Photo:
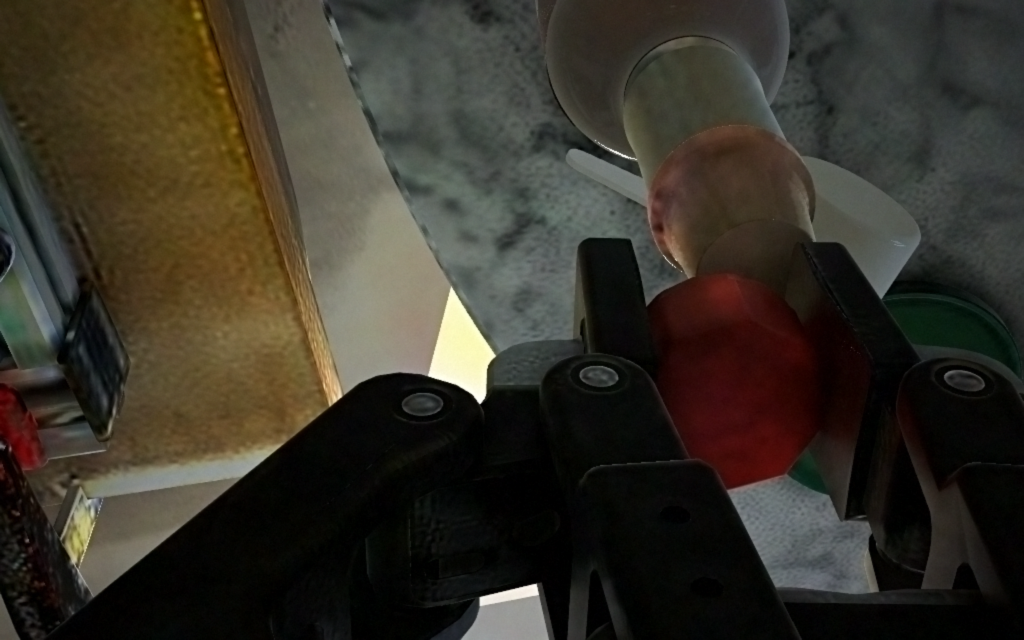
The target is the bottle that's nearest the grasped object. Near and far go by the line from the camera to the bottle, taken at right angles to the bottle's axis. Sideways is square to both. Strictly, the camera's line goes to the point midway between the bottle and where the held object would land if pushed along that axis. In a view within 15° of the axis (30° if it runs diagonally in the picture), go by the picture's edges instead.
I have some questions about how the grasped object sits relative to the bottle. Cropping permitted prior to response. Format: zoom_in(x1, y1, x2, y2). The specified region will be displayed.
zoom_in(520, 170, 880, 530)
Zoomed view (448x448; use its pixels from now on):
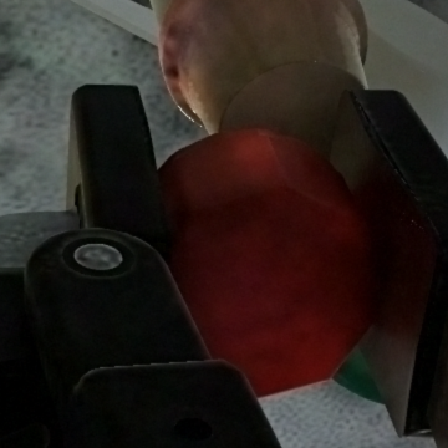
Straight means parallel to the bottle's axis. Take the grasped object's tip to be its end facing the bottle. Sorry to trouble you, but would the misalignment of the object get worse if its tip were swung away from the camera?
Yes
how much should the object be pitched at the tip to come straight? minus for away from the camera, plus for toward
+7°
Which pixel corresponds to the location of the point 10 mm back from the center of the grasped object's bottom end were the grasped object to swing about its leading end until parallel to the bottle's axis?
(256, 287)
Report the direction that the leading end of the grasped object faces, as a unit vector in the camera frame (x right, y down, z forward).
[-0.01, -0.46, 0.89]
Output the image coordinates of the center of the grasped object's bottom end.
(239, 231)
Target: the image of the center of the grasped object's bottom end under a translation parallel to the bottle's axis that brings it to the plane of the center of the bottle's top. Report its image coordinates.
(216, 156)
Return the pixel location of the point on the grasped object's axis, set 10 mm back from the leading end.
(254, 278)
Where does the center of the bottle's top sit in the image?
(296, 129)
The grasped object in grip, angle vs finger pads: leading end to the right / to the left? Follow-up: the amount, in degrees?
0°
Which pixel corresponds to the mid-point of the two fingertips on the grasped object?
(225, 165)
